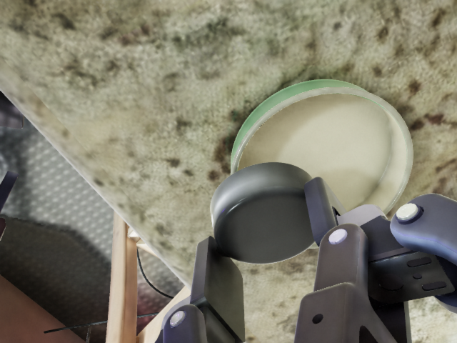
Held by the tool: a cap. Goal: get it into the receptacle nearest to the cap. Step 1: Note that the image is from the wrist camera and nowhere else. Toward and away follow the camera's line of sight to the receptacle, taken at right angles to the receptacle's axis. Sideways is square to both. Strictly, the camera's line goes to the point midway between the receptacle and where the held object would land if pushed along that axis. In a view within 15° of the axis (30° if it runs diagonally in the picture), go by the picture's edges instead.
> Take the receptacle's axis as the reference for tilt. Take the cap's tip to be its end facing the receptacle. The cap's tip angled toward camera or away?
toward
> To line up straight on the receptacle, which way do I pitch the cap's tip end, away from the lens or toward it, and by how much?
Away from the lens, 11°
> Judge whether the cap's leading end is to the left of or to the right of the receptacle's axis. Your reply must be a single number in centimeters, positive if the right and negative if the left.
-2.5
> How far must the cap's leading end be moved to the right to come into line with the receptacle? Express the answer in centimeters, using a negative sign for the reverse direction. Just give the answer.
2.5
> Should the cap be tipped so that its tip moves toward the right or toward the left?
Its tip should move toward the left.
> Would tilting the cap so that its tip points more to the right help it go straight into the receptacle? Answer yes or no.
no
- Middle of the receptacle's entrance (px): (323, 176)
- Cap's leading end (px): (263, 202)
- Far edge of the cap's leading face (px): (280, 232)
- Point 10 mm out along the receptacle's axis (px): (330, 190)
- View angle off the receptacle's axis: 36°
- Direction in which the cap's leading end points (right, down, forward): [-0.13, -0.67, 0.73]
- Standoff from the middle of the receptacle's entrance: 1.2 cm
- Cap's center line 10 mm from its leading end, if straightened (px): (269, 218)
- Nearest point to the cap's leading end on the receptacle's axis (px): (332, 194)
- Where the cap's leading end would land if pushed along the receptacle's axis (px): (258, 184)
